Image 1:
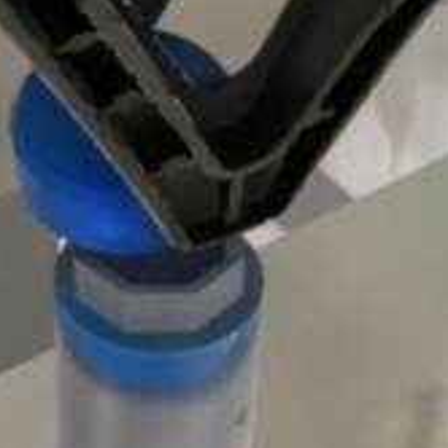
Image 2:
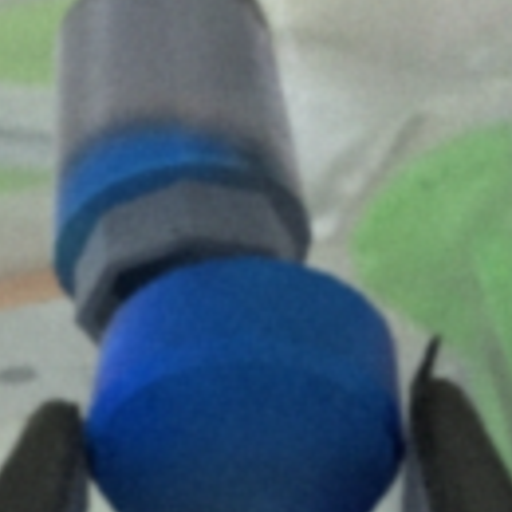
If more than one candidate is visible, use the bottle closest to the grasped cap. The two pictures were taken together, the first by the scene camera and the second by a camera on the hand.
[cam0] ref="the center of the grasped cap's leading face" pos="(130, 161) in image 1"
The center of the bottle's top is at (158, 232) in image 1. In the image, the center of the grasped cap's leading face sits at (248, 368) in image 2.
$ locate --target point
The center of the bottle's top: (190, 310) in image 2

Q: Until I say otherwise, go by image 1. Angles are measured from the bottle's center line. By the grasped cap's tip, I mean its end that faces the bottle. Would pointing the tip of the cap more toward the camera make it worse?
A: No

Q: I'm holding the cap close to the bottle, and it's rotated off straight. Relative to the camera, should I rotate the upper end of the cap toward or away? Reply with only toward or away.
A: away

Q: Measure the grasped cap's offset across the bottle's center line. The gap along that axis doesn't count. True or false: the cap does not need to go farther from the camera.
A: True

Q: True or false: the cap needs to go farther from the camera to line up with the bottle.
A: False

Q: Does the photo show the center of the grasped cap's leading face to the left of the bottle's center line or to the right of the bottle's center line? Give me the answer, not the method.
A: Left

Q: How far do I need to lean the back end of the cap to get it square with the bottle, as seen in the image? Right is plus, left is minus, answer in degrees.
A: 3.2°

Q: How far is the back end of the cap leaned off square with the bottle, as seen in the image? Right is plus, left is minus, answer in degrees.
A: -3.2°
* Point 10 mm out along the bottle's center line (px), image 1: (160, 167)
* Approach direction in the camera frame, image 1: [-0.03, 0.80, 0.59]
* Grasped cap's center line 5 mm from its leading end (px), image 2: (246, 416)
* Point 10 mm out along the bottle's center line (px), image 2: (200, 407)
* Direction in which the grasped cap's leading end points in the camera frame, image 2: [-0.04, -0.50, 0.87]
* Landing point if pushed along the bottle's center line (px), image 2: (238, 292)
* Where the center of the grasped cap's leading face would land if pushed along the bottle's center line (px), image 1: (129, 213)

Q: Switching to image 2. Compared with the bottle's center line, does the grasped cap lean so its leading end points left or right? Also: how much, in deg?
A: 8.2 degrees right

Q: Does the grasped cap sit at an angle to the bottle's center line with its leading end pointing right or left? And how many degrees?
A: 8.2 degrees right

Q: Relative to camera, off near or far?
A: Near
